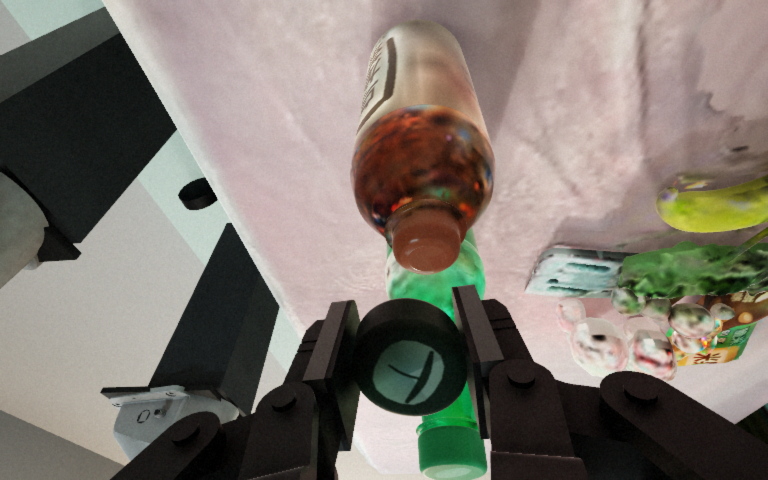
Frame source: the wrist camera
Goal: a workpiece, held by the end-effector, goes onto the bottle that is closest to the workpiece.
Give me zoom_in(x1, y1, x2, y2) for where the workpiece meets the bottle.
zoom_in(280, 190, 510, 420)
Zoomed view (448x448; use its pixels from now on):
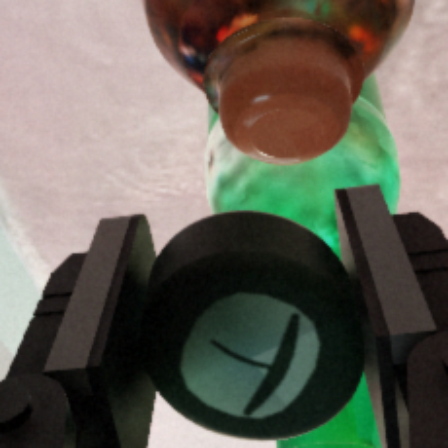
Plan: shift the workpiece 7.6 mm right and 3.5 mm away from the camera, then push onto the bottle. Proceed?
No. Swing the workpiece's back end 28 degrees away from the camera, pivoting on its leading end. Then make that move, and guide it straight on.
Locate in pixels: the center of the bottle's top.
(286, 134)
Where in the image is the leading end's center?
(249, 293)
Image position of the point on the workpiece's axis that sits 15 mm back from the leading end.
(248, 354)
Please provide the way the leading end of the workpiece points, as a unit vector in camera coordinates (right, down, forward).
[0.07, -0.29, 0.95]
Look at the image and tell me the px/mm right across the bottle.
5.3
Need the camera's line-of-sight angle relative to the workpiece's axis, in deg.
32 degrees
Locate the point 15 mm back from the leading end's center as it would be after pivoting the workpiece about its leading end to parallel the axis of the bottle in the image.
(251, 389)
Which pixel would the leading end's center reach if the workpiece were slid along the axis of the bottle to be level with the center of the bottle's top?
(245, 123)
